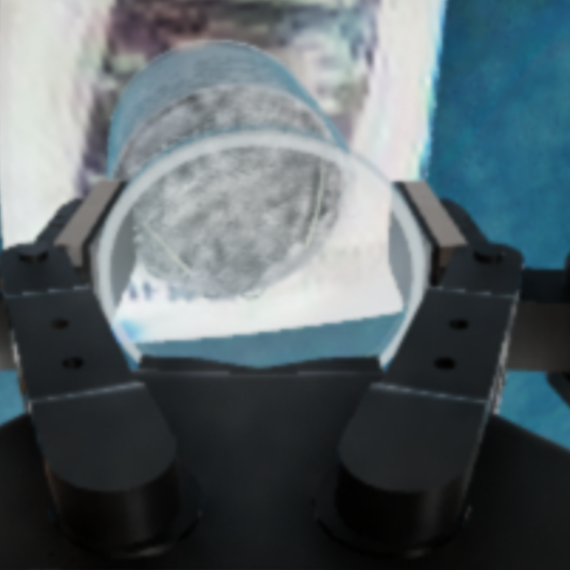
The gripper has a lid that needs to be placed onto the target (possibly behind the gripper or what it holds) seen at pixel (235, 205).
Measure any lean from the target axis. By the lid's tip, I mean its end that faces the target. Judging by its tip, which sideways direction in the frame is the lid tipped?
Right
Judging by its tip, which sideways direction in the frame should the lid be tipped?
Left
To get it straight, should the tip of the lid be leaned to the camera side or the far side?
Lean it 8° to the camera side.
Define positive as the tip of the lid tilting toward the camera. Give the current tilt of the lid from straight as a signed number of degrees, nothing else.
-8
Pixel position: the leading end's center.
(261,270)
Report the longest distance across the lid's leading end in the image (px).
313 px
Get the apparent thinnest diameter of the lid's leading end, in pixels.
270 px
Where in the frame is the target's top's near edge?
(197,89)
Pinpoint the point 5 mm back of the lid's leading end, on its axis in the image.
(261,283)
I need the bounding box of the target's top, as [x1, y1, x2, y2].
[105, 84, 358, 308]
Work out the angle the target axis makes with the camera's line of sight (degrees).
29 degrees
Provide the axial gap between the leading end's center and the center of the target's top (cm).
2.88 cm
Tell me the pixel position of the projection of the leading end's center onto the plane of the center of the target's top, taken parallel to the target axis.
(237,203)
